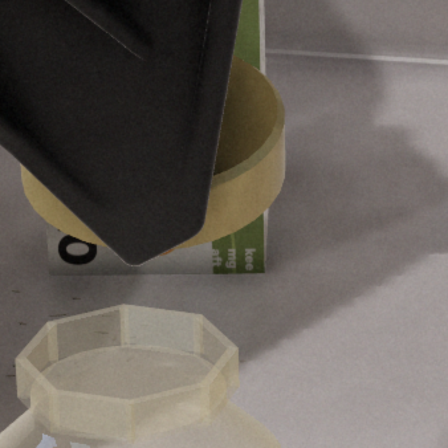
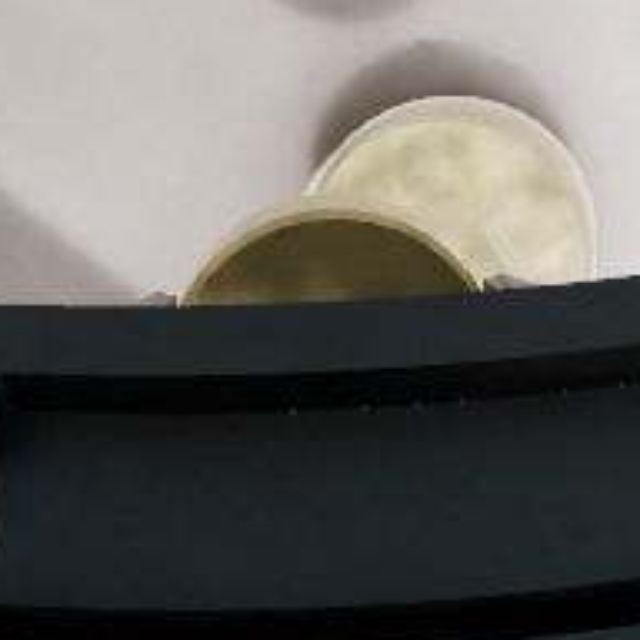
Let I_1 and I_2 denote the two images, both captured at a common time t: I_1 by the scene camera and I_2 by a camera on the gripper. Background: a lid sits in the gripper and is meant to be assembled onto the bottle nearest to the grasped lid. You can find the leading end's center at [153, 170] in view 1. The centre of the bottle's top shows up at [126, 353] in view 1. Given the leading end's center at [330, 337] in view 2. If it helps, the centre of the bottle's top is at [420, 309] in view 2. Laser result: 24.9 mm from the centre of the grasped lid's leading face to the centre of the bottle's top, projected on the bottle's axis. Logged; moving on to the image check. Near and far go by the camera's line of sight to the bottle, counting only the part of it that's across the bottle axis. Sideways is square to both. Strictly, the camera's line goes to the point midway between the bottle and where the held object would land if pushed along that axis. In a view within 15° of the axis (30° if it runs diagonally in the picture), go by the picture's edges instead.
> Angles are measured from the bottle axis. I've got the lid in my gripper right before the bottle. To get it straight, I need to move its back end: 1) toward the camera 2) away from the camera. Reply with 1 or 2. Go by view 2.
2

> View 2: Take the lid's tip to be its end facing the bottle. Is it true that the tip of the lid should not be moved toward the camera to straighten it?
No

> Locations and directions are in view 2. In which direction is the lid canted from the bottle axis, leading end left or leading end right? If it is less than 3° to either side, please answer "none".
Left

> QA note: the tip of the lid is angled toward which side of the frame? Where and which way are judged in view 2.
Left
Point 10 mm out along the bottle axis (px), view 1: [124, 289]
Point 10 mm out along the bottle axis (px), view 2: [411, 331]
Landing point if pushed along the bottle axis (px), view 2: [364, 282]
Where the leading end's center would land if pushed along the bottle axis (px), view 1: [159, 329]

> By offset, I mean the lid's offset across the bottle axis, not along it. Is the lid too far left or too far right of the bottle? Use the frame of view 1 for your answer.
right

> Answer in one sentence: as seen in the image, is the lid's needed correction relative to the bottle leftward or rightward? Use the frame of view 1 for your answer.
Its needed correction is leftward.

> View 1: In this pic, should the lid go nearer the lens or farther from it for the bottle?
Nearer
